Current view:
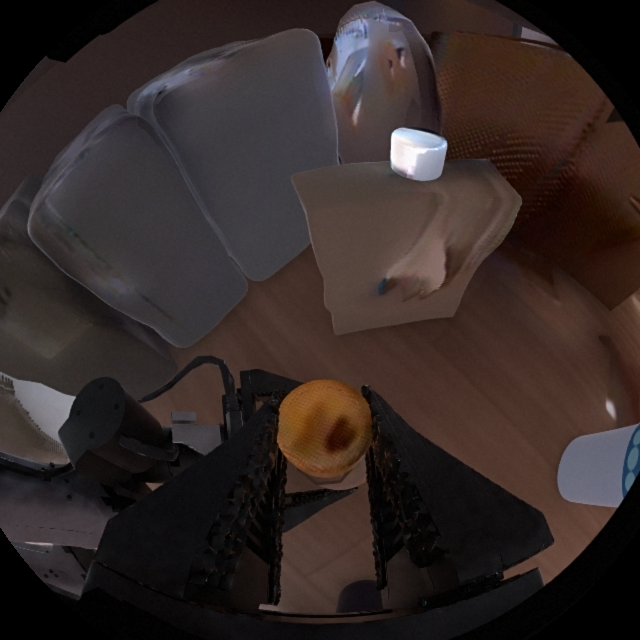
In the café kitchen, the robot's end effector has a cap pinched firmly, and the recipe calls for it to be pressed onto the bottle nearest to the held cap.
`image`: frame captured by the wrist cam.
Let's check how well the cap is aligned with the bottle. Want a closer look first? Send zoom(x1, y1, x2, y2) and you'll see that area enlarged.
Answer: zoom(270, 350, 420, 500)
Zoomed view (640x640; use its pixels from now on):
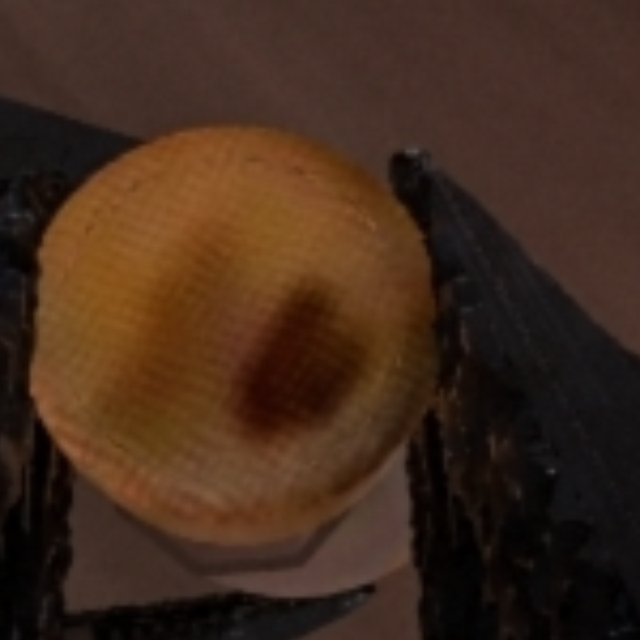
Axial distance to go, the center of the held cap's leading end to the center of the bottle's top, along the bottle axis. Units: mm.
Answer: Hard to tell when looking along the axis: probably 1 to 14 mm. A side view would settle it.
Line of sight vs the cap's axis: 12.8°
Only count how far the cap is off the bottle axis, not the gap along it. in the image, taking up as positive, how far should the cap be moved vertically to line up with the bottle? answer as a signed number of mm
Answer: -8.5 mm
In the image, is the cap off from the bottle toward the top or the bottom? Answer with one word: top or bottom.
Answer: top
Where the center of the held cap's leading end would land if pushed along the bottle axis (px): [249, 368]
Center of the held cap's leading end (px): [236, 369]
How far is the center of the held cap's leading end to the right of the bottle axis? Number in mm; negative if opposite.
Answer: 1.5
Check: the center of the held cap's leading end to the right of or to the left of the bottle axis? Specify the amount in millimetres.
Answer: Right, 1.5 mm
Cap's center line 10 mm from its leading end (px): [233, 342]
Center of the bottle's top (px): [234, 452]
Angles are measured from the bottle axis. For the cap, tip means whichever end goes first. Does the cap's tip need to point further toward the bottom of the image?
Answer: No
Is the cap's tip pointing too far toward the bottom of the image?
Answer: Yes
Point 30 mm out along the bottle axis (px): [180, 488]
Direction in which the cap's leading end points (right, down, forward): [0.04, 0.62, 0.79]
